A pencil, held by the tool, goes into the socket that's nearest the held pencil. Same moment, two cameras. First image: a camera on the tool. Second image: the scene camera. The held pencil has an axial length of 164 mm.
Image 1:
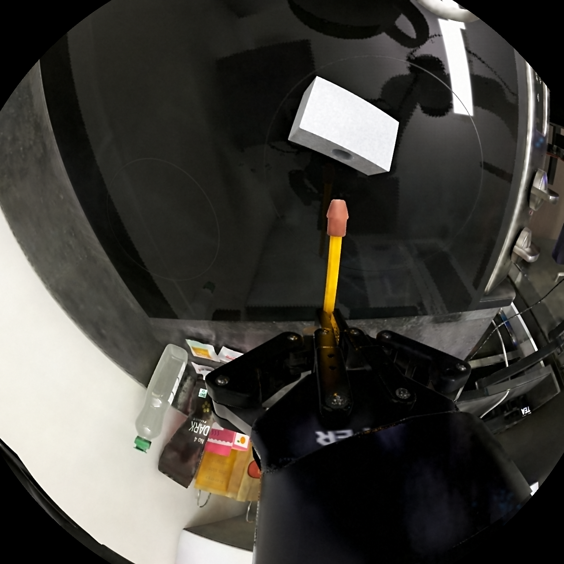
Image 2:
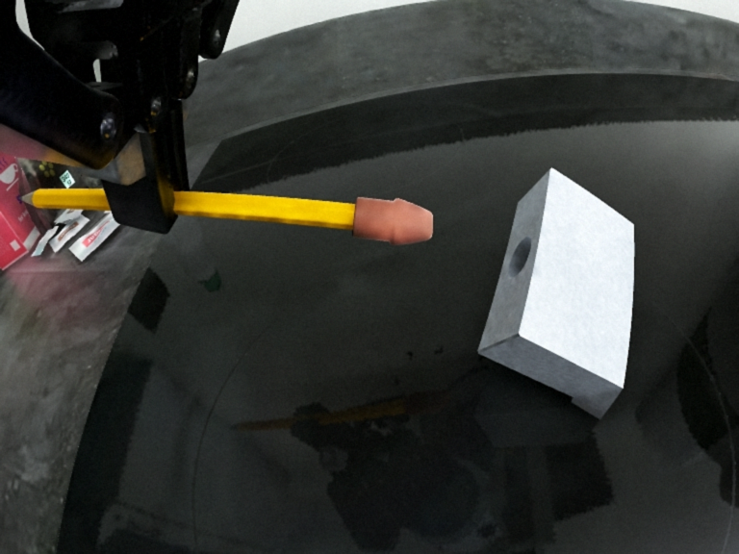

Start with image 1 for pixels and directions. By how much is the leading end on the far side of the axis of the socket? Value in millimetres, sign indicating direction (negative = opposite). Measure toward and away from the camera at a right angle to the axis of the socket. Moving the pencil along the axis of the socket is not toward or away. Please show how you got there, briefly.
Image 1: leading end at (338, 199), socket at (342, 154)
Image 2: leading end at (431, 226), socket at (519, 257)
Let g be the gap along the axis, d the offset away from image 1's camera, and s the offset to the right in image 1
s ≈ 5.2 mm
In image 1 it looks 27.8 mm out along the axis: 0.92 g + 0.39 d - 0.01 s = 27.8
In image 2 it looks 4.1 mm across the axis (down is positive): 0.89 d + 0.46 s = 4.1
Solving: g = 29.5 mm, d = 1.9 mm
Final answer: 1.9

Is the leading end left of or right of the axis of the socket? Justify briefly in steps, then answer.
Leading end at (338, 199), socket at (342, 154)
Gap along the axis ≈ 29.4 mm
Pushed straight in, it lands at (350, 158)
Its miss has a component of 8.3 px right
Scale that way ≈ 1.6 px/mm
Offset = 8.3 / 1.6 = 5.2 mm
Final answer: right

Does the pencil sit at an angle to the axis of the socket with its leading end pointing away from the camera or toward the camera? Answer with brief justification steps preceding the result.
If it were straight, the pencil would be seen about 78° from end-on
It's seen about 93° from end-on
Its tail end leans 93 - 78 = 15° away from the camera, so its leading end points toward the camera
Final answer: toward

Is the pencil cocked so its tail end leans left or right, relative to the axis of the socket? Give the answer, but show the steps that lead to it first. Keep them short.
Leading end at (338, 199)
50 mm back along its center line: (332, 274)
If it were straight, that would be at (315, 276)
The difference has a component of 16.9 px right
At about 1.53 px/mm, that's 16.9 / 1.53 = 11.0 mm
Its tail end leans asin(11.0 / 50) = 13° that way, so its leading end points left
Final answer: right
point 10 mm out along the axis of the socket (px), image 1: (338, 168)
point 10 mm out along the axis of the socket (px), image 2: (492, 242)
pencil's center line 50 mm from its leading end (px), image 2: (261, 208)
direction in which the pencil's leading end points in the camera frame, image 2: [0.99, 0.11, 0.02]
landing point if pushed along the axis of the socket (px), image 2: (516, 271)

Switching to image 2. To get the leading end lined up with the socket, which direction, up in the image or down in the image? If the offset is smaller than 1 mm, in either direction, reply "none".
up

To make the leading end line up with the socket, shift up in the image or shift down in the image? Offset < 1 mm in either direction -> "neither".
up
